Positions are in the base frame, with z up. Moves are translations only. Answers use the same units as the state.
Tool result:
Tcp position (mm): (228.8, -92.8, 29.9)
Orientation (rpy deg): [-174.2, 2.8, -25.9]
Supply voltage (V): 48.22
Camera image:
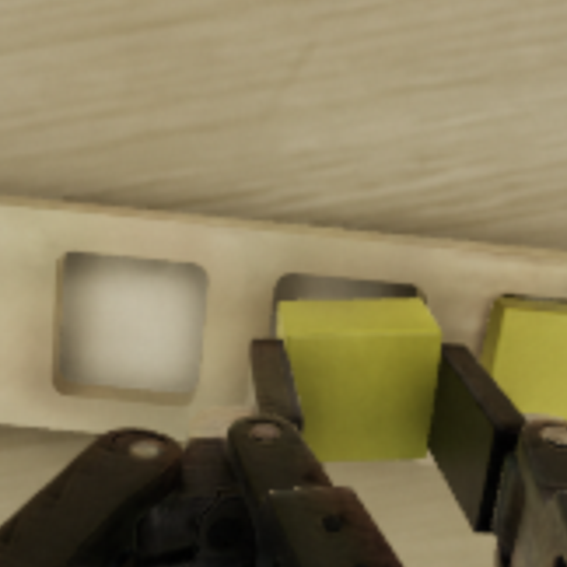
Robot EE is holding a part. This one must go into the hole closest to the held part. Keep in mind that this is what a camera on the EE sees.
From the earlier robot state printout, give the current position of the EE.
(228.8, -92.8, 29.9)
